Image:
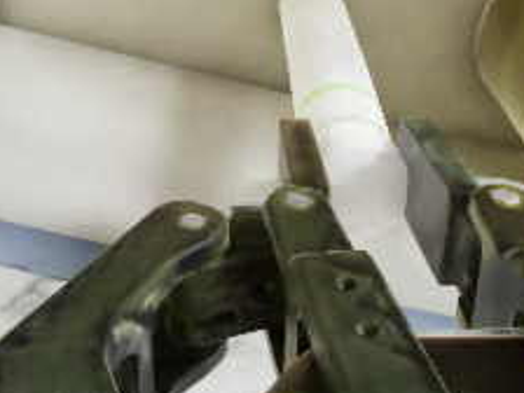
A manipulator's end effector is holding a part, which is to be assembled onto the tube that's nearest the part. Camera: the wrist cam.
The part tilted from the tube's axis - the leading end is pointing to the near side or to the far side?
Far side

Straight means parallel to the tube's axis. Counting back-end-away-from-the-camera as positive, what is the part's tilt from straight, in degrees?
-13 degrees

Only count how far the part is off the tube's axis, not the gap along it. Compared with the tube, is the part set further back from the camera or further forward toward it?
Further forward

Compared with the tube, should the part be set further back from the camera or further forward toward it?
Further back

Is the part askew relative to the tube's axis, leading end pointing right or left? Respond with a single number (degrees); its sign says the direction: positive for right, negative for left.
-3

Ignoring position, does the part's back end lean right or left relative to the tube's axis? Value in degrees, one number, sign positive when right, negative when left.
+3
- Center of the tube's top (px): (346, 150)
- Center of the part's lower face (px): (348, 167)
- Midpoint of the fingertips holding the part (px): (350, 155)
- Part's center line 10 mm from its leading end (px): (355, 184)
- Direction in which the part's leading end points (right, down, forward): [0.01, -0.27, 0.96]
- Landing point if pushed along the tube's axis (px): (342, 142)
